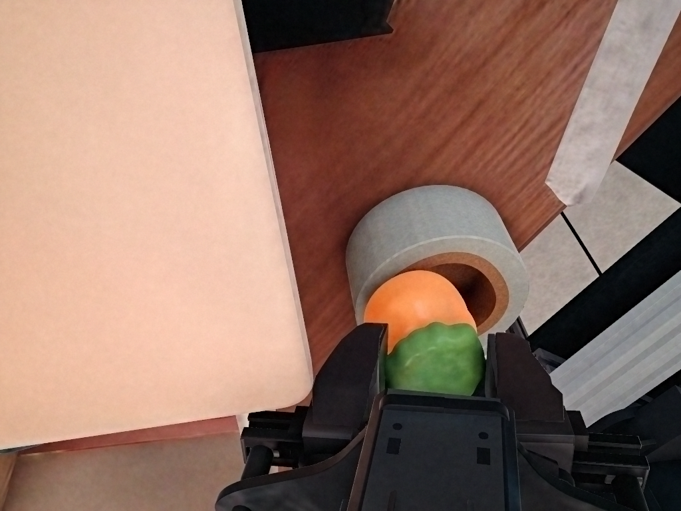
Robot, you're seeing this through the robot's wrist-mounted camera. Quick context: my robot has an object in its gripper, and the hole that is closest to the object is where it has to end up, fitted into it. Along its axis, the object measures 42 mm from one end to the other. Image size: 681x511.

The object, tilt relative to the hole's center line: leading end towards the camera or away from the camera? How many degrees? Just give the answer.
21° away
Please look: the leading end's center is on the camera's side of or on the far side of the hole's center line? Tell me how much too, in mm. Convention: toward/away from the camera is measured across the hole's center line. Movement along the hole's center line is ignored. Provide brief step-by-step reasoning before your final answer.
Leading end at (416, 318), hole at (442, 305)
Gap along the axis ≈ 8.3 mm
Pushed straight in, it lands at (412, 302)
Its miss has a component of 11.0 px towards the camera
Scale that way ≈ 1.81 px/mm
Offset = 11.0 / 1.81 = 6.1 mm
Answer: 6.1 mm to the camera's side
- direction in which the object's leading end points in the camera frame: [-0.04, -0.34, 0.94]
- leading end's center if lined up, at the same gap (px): (448, 321)
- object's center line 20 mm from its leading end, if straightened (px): (428, 361)
